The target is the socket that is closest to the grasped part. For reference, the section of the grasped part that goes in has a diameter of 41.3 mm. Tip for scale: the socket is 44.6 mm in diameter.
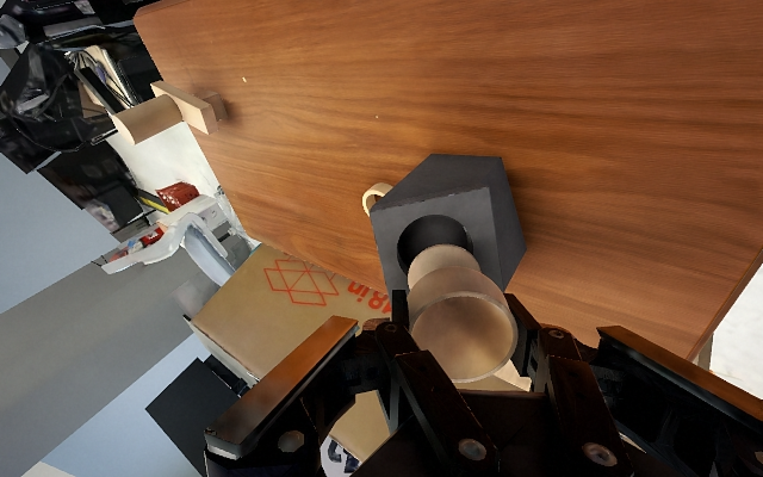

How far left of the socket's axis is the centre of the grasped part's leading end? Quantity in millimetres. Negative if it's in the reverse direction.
0
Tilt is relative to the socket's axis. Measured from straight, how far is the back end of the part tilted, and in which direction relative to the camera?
6.8°, away from the camera
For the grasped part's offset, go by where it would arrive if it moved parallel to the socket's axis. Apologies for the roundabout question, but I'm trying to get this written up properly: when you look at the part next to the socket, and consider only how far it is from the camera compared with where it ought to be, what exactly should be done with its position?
Move it closer to the camera
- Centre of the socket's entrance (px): (434, 252)
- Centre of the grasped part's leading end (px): (443, 276)
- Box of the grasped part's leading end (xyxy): [408, 243, 479, 306]
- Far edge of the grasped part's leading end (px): (453, 305)
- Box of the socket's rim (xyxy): [396, 214, 473, 287]
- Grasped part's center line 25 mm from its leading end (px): (449, 298)
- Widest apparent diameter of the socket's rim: 77 px
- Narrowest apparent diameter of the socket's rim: 73 px
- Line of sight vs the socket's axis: 17.2°
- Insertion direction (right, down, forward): [0.06, -0.24, 0.97]
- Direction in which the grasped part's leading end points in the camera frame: [0.05, -0.36, 0.93]
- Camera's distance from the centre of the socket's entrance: 19.6 cm
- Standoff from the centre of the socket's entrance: 5 mm
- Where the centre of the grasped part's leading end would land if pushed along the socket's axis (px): (442, 273)
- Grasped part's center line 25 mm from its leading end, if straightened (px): (449, 293)
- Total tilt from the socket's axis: 7.0°
